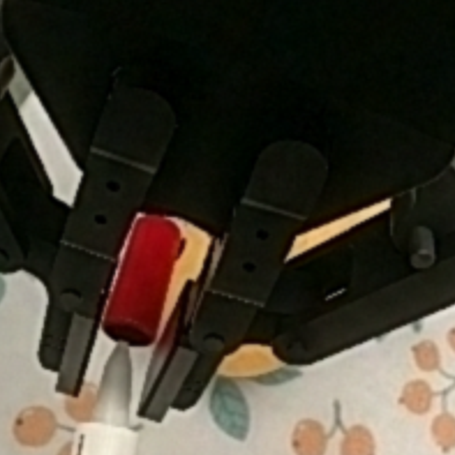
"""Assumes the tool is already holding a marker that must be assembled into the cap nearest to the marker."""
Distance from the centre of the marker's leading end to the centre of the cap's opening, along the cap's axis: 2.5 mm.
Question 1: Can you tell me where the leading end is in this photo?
(122, 342)

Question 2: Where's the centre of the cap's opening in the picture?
(127, 335)

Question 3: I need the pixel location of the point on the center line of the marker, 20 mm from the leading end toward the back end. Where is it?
(111, 409)

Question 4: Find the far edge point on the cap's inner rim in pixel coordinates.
(124, 344)

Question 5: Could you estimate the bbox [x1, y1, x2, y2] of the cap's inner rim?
[104, 324, 150, 346]

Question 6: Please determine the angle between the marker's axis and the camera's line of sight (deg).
71

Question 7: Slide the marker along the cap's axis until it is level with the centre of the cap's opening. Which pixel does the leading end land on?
(125, 334)

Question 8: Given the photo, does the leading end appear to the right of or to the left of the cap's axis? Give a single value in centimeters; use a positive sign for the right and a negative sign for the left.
-0.08

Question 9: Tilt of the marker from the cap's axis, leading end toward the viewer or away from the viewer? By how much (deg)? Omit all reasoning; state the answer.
4° toward

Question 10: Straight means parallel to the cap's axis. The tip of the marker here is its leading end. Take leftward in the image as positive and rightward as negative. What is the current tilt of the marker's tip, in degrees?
6°

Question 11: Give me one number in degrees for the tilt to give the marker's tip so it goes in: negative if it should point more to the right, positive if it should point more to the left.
-6°

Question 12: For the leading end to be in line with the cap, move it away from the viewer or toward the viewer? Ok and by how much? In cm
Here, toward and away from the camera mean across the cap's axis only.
0.05 cm away

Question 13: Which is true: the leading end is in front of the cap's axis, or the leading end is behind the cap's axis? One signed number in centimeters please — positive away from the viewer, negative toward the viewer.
-0.05

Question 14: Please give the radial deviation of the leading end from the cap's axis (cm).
0.09
